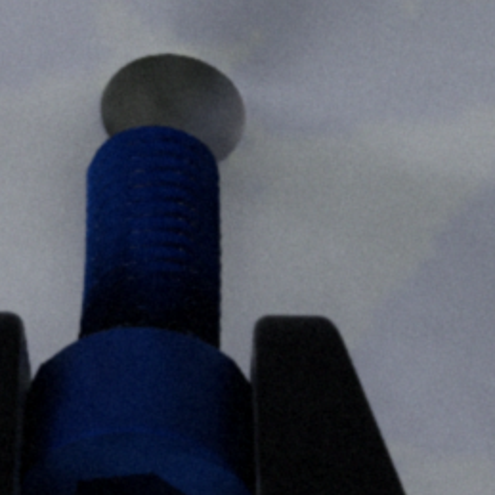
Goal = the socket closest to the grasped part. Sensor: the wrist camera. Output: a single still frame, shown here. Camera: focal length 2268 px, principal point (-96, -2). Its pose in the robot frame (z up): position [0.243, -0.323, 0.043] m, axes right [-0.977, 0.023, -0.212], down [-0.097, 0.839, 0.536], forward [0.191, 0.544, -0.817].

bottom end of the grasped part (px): (153, 171)
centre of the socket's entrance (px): (172, 115)
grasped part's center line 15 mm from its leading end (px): (146, 344)
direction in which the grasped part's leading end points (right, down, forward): [0.12, -0.56, 0.82]
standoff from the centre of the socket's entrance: 6.8 mm
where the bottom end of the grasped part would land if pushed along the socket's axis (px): (167, 105)
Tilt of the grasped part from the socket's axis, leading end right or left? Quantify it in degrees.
6 degrees left
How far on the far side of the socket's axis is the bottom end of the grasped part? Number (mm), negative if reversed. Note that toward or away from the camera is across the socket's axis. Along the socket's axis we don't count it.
-0.6
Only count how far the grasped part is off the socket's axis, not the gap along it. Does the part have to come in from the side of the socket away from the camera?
No
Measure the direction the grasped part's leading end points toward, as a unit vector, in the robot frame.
[0.10, -0.02, -1.00]
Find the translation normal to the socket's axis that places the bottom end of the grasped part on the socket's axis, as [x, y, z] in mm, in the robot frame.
[-0.4, 0.7, 0.0]
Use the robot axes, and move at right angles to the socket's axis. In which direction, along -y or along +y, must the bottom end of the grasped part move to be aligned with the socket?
+y
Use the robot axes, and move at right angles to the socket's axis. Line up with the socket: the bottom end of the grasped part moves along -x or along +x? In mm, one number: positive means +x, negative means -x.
-0.4
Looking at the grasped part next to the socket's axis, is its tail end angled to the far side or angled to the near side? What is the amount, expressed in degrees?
1 degree to the far side
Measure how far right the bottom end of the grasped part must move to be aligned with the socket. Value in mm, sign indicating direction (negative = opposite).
0.5
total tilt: 6 degrees
